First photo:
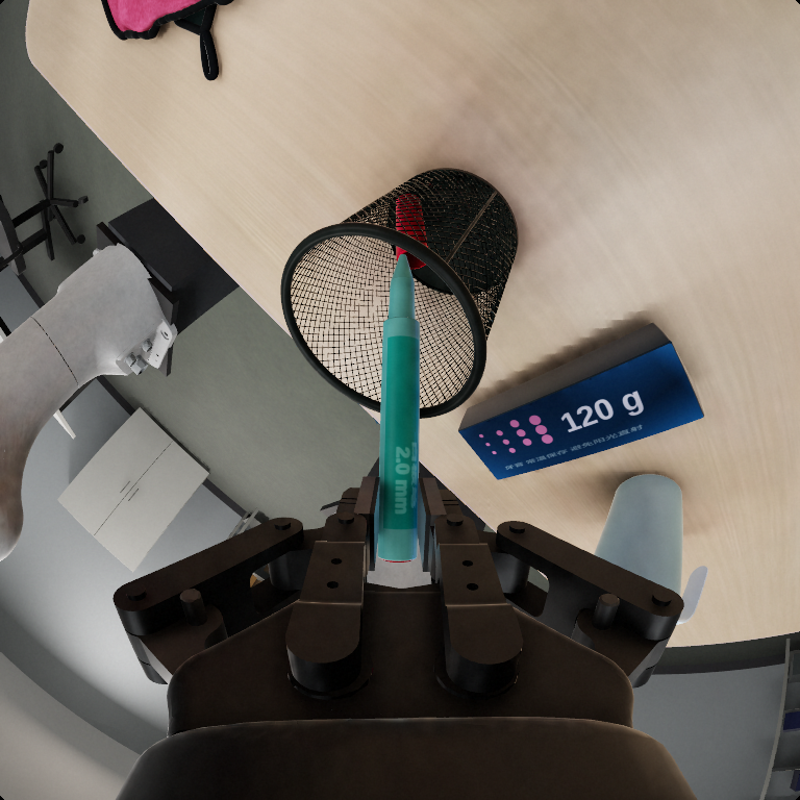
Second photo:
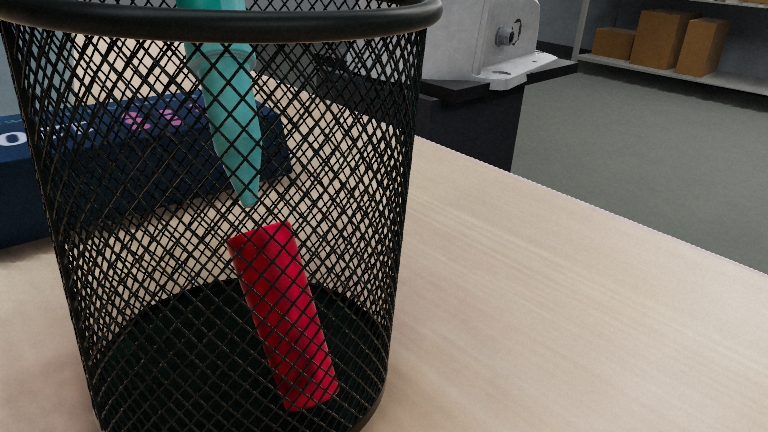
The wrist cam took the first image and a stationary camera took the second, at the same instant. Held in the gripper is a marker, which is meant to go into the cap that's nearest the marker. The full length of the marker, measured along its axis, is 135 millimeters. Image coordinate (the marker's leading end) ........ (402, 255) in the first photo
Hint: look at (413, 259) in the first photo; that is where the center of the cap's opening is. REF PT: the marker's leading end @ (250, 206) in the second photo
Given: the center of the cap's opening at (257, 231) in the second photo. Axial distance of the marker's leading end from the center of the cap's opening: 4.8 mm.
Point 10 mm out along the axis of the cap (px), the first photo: (414, 275)
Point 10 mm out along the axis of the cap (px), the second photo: (245, 193)
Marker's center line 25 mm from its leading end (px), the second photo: (230, 106)
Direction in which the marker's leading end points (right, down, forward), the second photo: [0.23, 0.96, -0.16]
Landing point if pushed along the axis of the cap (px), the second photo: (257, 226)
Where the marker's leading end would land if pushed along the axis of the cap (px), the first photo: (402, 247)
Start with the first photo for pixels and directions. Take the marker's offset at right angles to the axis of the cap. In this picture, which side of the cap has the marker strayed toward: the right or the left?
It has strayed toward the left.
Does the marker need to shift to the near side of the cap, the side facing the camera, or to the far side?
far
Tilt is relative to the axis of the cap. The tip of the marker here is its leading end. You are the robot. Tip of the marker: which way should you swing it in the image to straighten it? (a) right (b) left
b
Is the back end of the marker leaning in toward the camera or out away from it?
away
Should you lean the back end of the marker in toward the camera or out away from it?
toward
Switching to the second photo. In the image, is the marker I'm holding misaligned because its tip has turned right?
No
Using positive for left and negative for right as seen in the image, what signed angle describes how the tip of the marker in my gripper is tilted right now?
7°
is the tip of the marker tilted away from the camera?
no
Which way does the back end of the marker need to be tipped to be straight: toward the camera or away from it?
The back end needs to be tipped toward the camera.
